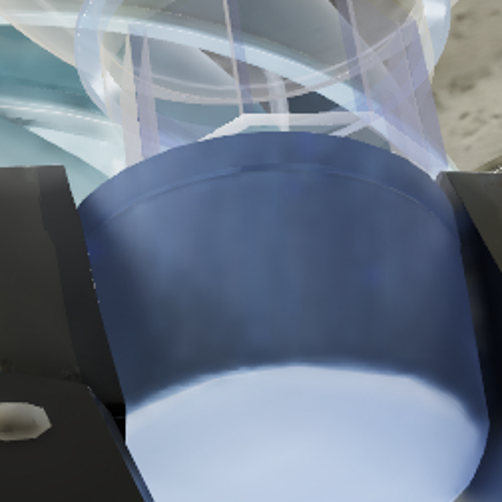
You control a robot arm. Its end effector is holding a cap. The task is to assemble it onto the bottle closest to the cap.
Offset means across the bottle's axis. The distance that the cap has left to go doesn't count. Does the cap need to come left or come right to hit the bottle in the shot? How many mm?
Right, 3.0 mm

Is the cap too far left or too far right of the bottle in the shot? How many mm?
Left, 3.0 mm

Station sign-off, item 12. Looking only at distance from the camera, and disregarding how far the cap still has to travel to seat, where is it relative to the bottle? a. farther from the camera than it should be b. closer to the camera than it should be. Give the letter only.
b

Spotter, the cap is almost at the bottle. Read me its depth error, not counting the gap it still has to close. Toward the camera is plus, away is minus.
+0.8 mm

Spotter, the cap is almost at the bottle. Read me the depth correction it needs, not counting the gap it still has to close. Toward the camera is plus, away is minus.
-0.8 mm
